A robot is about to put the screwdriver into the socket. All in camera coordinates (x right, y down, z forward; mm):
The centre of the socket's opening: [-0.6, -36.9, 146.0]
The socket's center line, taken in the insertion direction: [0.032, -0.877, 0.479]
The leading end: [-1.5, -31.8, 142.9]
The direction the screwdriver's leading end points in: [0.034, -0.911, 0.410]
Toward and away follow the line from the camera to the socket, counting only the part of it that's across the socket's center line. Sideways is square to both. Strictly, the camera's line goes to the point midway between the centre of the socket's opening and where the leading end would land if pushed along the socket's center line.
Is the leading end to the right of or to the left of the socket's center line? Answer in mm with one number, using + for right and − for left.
-1
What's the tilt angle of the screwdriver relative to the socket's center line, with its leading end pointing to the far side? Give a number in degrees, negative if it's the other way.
-4
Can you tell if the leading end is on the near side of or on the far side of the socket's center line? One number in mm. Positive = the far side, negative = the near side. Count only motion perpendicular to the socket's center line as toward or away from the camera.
0
